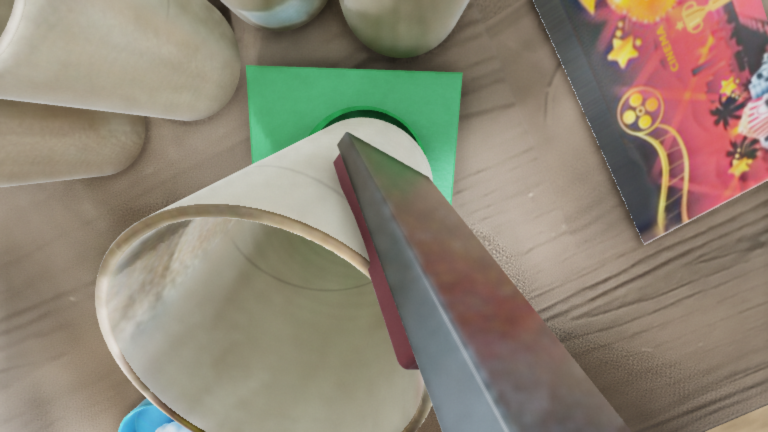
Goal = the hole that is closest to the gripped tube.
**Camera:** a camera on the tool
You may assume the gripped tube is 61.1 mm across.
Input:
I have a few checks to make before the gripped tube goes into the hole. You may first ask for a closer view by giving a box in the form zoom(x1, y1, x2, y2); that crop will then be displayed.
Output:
zoom(190, 10, 610, 430)
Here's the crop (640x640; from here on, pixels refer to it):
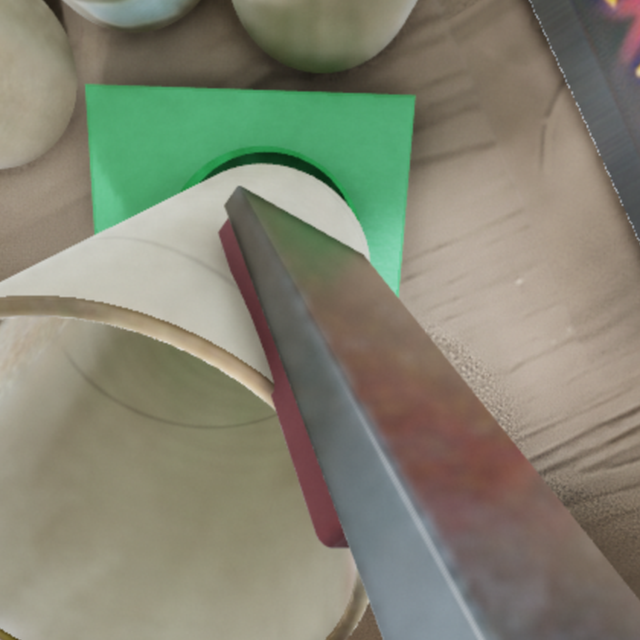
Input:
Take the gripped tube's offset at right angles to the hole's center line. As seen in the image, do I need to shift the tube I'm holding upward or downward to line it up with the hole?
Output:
upward
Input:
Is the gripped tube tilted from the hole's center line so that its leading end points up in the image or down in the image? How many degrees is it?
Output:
up, 11°
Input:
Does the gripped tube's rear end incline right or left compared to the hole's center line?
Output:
left
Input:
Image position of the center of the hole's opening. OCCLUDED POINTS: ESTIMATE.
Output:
(264, 250)
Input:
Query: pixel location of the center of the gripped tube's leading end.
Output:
(266, 270)
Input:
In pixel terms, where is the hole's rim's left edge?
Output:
(165, 249)
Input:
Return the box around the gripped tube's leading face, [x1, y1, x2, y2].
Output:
[168, 164, 369, 358]
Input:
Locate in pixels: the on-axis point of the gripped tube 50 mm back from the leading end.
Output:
(219, 350)
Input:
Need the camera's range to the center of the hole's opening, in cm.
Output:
14.9 cm
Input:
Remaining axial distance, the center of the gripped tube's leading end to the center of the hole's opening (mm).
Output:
Can't tell exactly from nearly end-on: about 0 to 16 mm. A look from the side would help.
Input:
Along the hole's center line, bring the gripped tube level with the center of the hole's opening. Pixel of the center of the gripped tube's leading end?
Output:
(268, 266)
